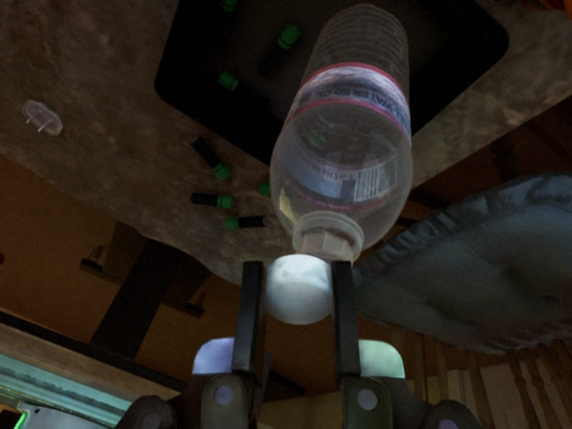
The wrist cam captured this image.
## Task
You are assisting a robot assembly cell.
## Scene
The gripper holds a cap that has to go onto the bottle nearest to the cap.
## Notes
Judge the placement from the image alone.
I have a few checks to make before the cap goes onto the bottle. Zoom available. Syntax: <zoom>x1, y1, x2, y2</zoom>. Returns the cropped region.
<zoom>220, 180, 410, 370</zoom>
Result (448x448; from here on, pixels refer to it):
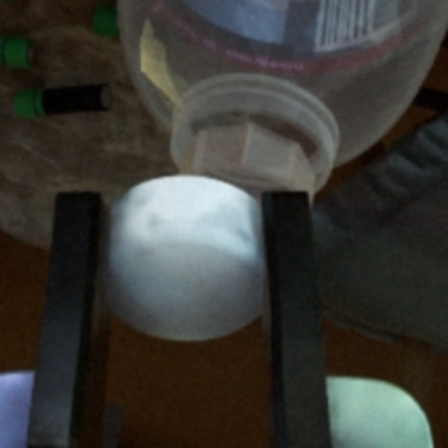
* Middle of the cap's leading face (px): (186, 235)
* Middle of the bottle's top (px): (240, 204)
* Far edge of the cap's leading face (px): (178, 289)
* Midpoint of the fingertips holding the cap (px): (186, 223)
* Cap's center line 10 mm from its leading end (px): (184, 288)
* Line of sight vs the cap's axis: 49°
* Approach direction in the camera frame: [0.21, -0.72, 0.66]
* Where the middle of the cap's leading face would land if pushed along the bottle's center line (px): (193, 205)

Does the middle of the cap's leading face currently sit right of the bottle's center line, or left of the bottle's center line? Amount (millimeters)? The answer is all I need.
Left, 7.4 mm

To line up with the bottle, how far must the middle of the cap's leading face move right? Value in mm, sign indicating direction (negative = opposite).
+7.4

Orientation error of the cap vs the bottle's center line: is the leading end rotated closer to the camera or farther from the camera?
Farther

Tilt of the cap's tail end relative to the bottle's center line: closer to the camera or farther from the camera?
Closer

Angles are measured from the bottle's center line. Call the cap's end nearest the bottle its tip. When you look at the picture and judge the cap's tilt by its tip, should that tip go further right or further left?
The tip should go further right.

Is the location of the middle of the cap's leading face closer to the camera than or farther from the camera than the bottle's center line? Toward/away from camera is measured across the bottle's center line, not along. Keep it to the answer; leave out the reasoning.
Farther

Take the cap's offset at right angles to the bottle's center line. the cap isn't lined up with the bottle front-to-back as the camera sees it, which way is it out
back, away from the camera
